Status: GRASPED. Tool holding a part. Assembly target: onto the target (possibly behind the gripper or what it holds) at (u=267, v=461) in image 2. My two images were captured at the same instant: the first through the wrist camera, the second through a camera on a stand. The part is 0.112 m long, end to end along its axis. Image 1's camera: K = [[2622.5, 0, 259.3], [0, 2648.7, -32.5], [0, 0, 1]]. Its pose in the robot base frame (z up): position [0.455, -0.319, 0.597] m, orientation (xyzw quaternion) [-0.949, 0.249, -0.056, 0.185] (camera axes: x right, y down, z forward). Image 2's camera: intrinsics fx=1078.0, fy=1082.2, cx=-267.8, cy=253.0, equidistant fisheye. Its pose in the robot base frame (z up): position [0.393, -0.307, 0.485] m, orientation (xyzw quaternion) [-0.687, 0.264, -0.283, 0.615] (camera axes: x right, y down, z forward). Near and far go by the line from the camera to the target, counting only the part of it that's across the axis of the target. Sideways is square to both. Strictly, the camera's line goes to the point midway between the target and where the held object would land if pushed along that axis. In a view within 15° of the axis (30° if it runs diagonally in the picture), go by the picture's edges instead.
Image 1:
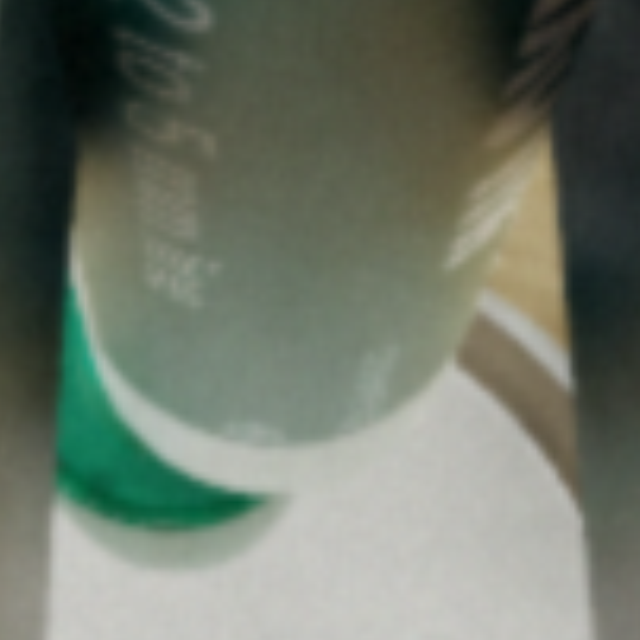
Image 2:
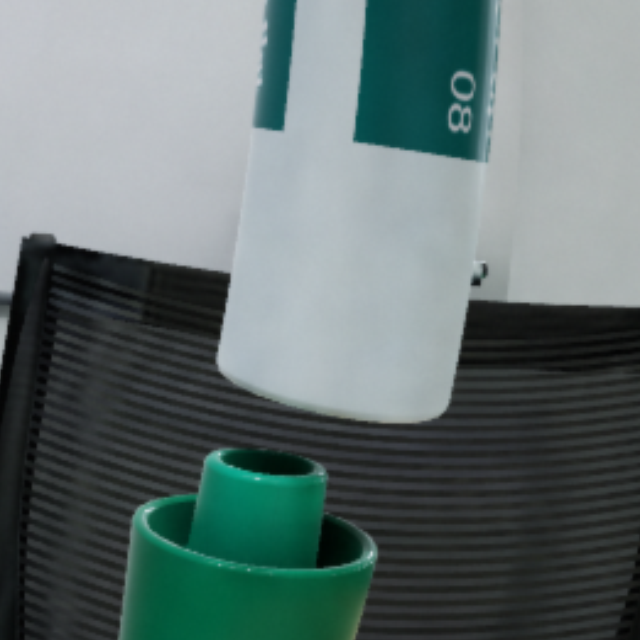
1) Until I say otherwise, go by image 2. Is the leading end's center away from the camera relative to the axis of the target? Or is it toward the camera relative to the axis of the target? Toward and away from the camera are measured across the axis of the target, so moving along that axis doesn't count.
away
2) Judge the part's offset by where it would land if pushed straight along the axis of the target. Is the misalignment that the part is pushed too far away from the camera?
Yes
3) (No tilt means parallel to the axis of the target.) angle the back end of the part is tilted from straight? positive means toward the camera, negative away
+4°
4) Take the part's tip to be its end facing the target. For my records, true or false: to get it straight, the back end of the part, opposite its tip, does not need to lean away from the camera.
False
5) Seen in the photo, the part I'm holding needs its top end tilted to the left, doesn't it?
Yes
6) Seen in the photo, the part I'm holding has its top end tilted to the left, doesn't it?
No
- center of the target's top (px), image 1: (166, 323)
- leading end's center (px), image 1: (272, 306)
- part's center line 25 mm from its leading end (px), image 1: (281, 195)
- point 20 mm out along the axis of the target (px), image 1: (158, 206)
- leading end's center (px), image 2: (331, 388)
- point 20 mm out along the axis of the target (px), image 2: (299, 181)
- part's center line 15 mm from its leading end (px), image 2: (365, 184)
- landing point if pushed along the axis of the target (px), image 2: (320, 458)
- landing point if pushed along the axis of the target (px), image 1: (271, 334)
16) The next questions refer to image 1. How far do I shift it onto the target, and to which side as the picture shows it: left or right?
5.3 mm to the left
